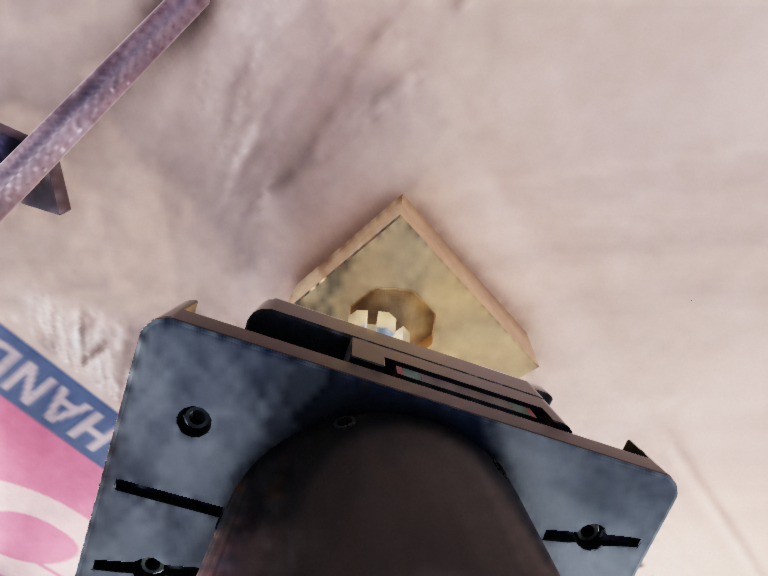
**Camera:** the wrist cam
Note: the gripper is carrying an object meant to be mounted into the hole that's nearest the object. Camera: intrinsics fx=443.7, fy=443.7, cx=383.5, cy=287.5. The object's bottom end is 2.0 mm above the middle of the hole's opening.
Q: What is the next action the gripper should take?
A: Shift the object 6.9 mm right and 7.6 mm toward the camera. Then guide it straight in.
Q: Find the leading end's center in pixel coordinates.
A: [371, 341]
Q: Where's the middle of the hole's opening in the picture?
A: [391, 326]
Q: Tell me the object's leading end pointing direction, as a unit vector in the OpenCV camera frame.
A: [0.07, -0.48, 0.88]
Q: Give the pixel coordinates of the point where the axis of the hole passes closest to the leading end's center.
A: [390, 328]
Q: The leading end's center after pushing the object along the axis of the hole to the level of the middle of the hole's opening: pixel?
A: [372, 339]
